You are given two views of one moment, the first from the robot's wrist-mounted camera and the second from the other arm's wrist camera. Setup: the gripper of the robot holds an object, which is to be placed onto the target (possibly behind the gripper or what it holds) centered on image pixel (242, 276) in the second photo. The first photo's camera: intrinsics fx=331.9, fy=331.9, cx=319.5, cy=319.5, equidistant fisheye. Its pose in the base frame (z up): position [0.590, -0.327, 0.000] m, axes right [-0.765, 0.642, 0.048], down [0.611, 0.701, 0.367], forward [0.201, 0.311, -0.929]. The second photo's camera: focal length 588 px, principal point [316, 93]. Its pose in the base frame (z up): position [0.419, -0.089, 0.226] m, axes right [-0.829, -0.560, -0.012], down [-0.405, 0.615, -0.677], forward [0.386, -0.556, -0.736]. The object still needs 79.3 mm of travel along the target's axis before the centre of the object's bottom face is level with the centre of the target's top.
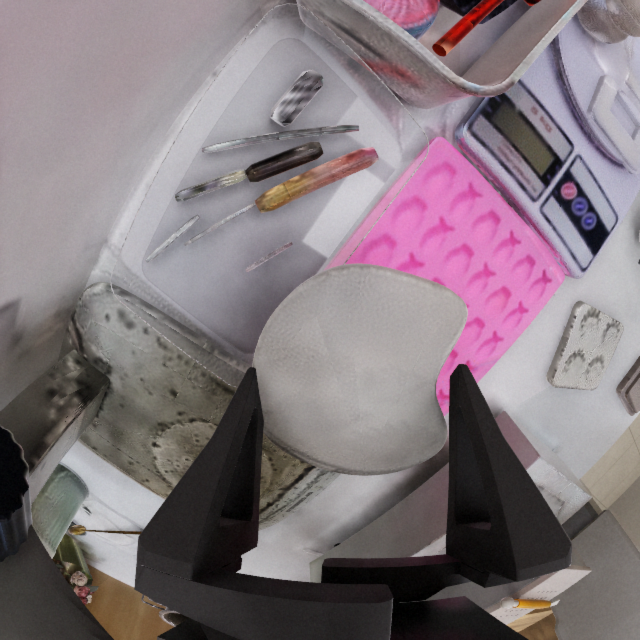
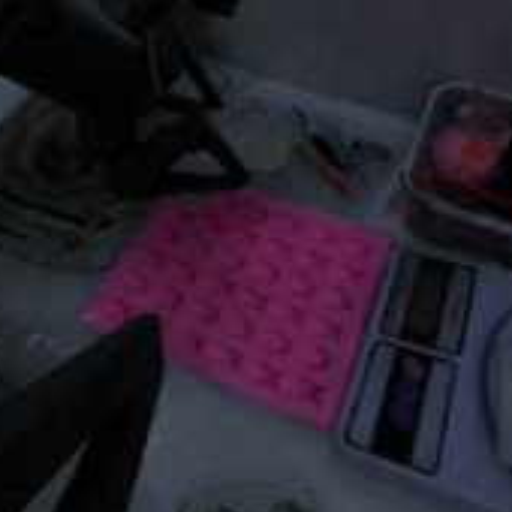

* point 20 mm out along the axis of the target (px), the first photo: [437, 332]
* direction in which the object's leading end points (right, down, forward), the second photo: [0.07, 0.77, 0.63]
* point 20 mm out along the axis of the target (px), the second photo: [239, 264]
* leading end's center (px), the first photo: [364, 381]
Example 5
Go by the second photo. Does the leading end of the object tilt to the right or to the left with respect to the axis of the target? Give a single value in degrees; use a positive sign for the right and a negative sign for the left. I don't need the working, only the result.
1
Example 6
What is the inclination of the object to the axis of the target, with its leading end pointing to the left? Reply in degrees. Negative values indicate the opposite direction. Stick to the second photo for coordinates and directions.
-1
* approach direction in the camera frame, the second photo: [0.01, 0.68, 0.74]
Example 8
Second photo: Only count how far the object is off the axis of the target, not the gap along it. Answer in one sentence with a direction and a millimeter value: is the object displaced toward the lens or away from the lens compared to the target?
It is displaced 55.1 mm away from the lens.
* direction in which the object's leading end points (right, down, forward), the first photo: [0.10, -0.39, 0.92]
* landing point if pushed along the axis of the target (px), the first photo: [342, 312]
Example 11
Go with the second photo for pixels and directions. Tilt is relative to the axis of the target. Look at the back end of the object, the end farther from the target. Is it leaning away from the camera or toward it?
Away
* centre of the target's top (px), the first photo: [426, 320]
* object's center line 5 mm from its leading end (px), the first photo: [364, 388]
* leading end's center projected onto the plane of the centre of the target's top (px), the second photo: [236, 212]
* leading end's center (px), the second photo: [224, 153]
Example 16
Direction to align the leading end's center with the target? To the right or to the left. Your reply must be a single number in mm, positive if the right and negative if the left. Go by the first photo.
55.2
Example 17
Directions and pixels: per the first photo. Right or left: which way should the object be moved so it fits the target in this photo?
right
